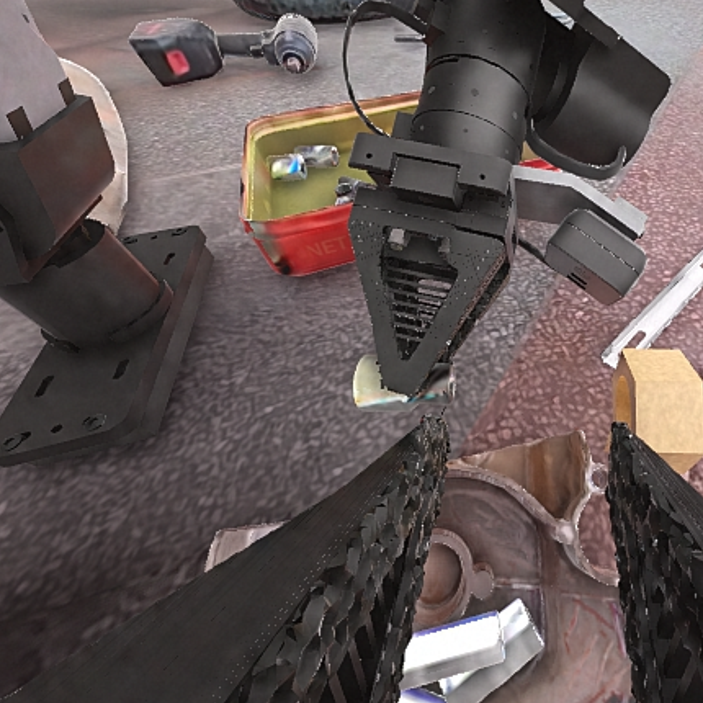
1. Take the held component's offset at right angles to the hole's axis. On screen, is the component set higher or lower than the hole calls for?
higher
